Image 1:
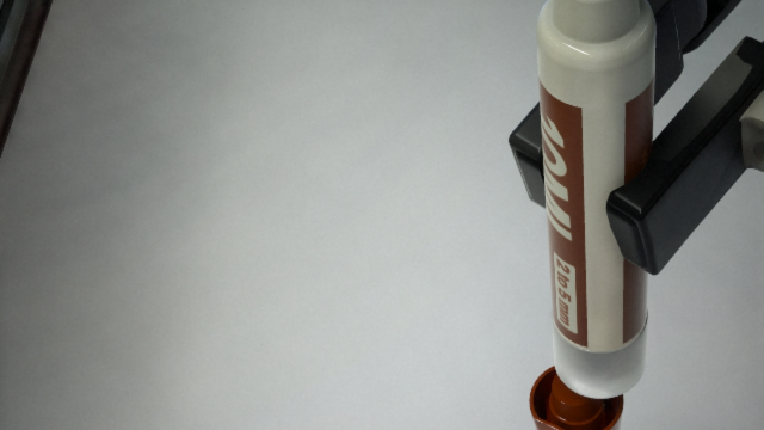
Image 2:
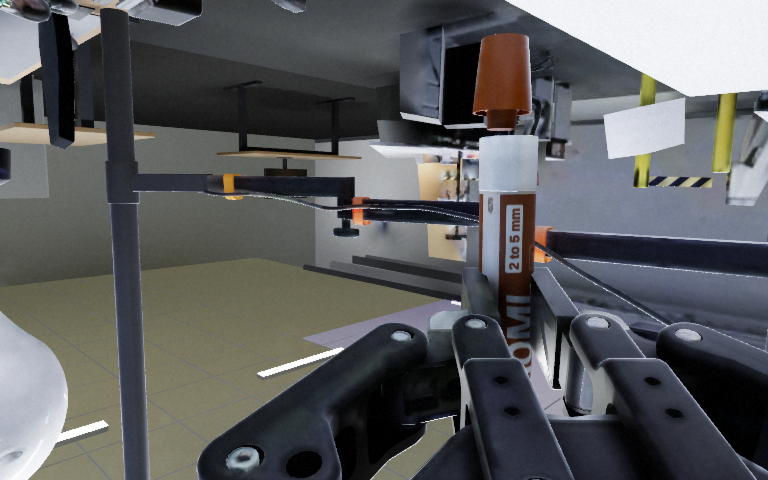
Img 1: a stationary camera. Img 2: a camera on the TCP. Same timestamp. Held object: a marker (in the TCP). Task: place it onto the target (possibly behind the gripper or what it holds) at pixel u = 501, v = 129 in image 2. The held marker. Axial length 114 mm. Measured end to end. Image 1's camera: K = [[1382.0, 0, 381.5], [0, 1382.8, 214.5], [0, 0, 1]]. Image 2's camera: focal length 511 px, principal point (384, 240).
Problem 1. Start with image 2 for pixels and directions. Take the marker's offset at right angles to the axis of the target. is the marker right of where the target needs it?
yes
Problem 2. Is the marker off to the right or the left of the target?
It's off to the right.
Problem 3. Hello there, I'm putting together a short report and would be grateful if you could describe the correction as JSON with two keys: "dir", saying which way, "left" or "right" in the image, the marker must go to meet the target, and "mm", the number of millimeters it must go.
{"dir": "left", "mm": 2}
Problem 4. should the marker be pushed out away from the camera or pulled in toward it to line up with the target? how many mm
pushed out away from the camera, 6 mm
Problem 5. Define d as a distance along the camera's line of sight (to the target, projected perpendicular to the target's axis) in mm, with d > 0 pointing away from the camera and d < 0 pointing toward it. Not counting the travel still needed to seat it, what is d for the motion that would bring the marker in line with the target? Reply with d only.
6
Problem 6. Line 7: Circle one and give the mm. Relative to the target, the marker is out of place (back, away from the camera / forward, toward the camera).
Forward, toward the camera, 6 mm
